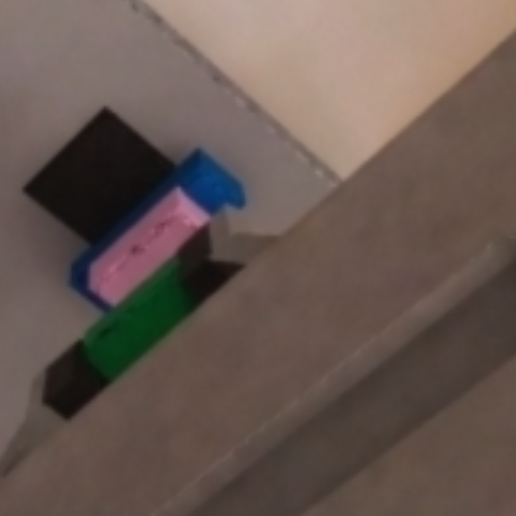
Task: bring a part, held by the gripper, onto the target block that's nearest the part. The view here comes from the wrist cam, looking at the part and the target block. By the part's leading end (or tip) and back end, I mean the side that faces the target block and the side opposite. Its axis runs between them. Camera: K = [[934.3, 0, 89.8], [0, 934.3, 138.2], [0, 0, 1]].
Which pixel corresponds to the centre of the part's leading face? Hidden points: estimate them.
(160, 312)
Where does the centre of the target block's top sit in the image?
(157, 271)
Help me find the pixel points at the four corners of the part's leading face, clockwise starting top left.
(85, 331), (187, 241), (239, 292), (135, 379)
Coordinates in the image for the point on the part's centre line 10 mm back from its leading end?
(157, 333)
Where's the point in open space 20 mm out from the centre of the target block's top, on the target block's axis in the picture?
(160, 322)
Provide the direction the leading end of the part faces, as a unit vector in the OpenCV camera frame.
[0.15, -0.27, 0.95]
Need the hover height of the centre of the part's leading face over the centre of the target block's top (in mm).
19.6 mm
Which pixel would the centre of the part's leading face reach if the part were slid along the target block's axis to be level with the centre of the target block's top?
(157, 263)
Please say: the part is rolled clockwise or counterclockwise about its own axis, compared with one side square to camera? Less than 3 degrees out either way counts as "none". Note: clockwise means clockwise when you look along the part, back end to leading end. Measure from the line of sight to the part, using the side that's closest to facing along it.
Clockwise
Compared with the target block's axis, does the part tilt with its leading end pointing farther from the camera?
Yes
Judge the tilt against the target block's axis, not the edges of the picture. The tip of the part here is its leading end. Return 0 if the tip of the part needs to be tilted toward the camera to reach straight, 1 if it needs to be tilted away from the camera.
0
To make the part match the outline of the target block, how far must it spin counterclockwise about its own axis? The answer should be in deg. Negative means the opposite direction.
+0.8
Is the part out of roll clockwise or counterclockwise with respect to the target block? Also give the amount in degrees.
Clockwise, 0.8 degrees
